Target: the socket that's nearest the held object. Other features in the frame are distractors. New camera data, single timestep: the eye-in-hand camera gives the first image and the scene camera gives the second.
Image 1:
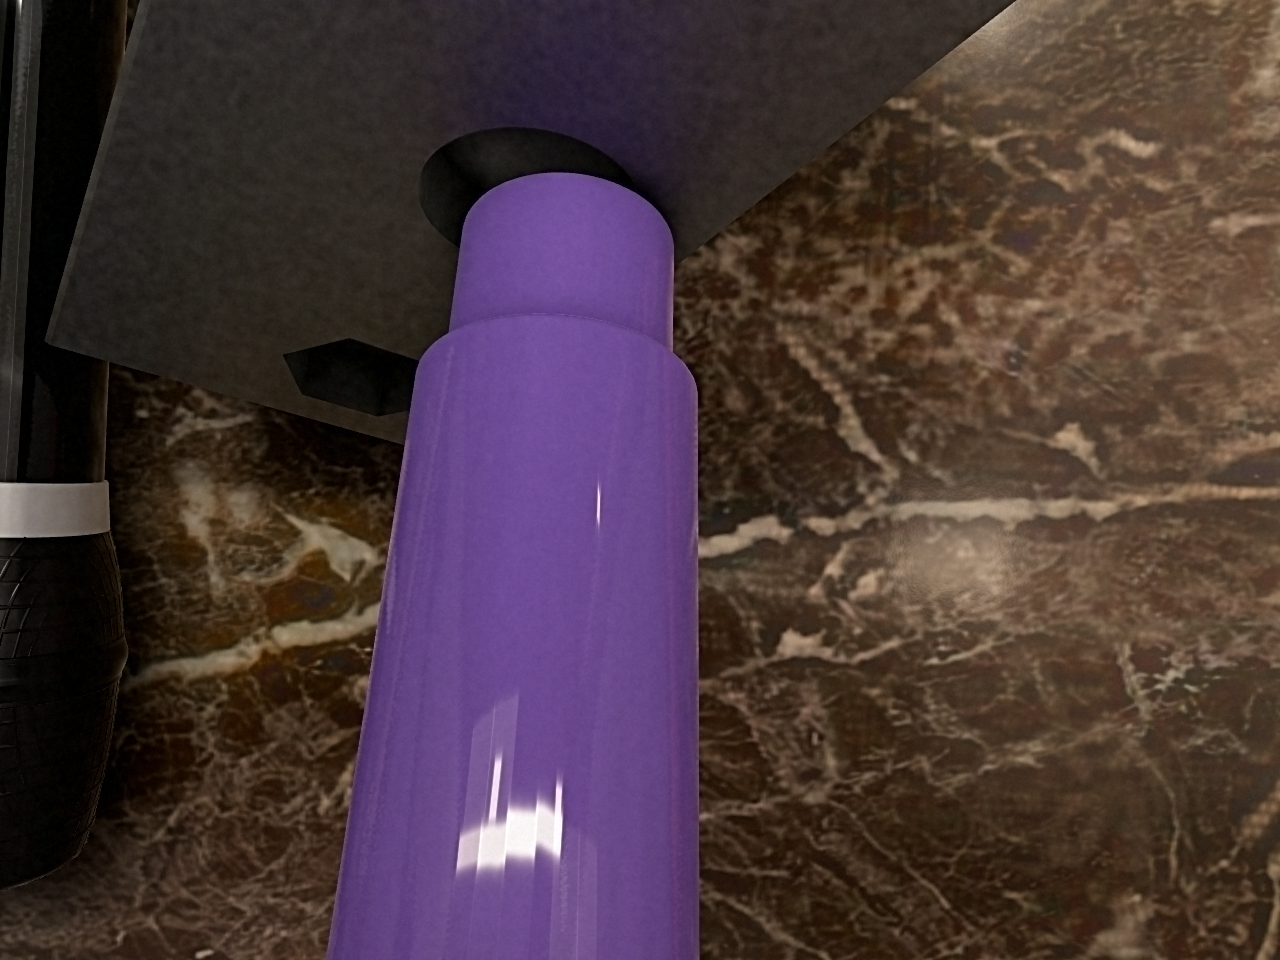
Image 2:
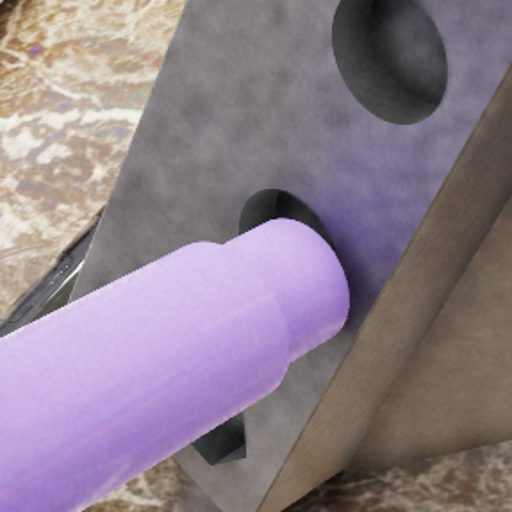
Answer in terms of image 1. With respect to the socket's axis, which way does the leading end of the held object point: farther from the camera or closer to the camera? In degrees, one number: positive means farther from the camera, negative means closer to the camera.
+0.4
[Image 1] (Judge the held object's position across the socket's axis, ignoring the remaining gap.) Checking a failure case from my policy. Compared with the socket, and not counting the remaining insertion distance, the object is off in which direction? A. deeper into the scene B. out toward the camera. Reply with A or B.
A
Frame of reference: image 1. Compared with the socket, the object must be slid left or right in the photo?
Left
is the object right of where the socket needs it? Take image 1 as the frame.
yes
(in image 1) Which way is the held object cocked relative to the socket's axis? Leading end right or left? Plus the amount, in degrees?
0.0°
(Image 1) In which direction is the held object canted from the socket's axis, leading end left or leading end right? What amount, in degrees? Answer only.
0.0°
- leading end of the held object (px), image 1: (569, 238)
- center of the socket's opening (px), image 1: (530, 206)
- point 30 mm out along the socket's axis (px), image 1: (508, 437)
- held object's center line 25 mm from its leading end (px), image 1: (555, 424)
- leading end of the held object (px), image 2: (302, 278)
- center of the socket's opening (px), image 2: (288, 252)
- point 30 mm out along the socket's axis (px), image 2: (178, 312)
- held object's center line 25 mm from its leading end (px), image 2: (211, 328)
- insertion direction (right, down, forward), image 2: [0.69, -0.37, 0.62]
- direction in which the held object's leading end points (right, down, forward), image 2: [0.69, -0.37, 0.62]
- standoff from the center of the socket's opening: 1.5 mm
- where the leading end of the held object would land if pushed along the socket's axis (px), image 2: (307, 275)
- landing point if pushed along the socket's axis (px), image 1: (570, 228)
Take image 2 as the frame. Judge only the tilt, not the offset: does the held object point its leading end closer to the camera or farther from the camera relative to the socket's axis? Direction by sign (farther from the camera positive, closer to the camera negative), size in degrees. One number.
+0.3
